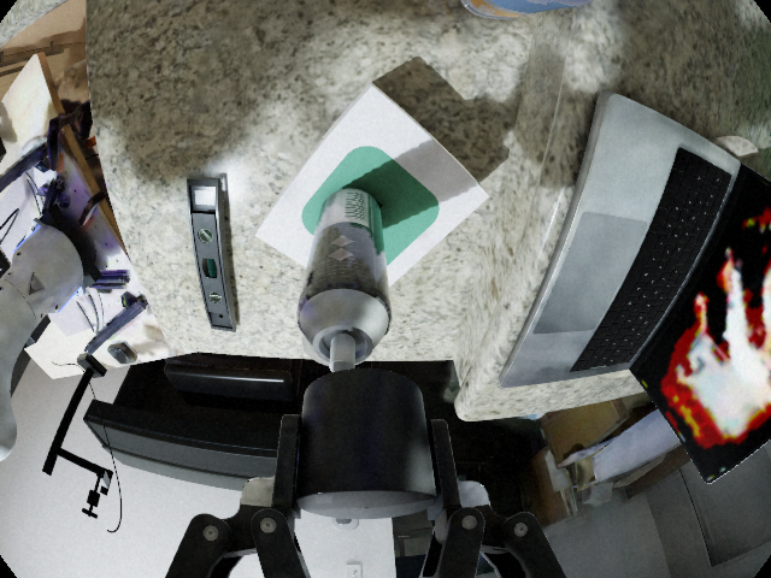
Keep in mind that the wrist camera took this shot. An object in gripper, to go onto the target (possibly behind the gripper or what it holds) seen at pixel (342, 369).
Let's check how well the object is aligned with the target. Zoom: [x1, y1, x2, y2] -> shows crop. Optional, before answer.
[260, 310, 470, 520]
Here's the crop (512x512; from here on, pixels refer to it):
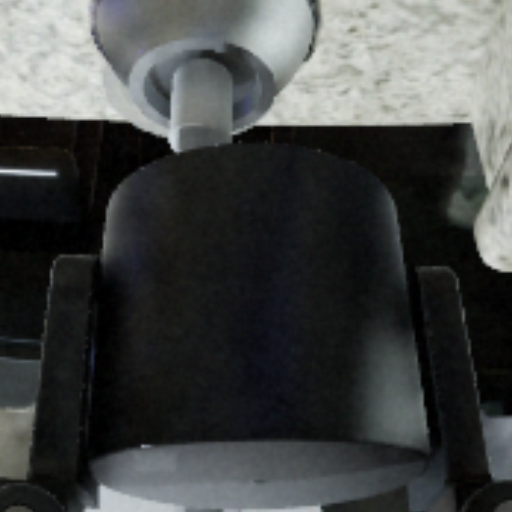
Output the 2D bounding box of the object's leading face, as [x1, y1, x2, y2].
[107, 141, 395, 289]
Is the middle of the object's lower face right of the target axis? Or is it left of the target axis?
Right
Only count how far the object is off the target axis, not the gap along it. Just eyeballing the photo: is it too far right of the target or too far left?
It's too far right.
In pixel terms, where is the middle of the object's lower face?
(251, 226)
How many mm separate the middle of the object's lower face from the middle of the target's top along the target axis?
17 mm
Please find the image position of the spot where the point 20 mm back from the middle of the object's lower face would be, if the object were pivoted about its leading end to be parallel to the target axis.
(254, 327)
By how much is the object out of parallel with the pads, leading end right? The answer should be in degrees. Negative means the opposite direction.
0
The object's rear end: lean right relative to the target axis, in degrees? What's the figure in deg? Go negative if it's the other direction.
0
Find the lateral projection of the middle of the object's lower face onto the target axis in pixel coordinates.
(198, 221)
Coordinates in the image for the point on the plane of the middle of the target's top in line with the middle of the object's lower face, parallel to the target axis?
(249, 151)
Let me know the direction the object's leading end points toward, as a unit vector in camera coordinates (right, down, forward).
[-0.06, -0.63, 0.78]
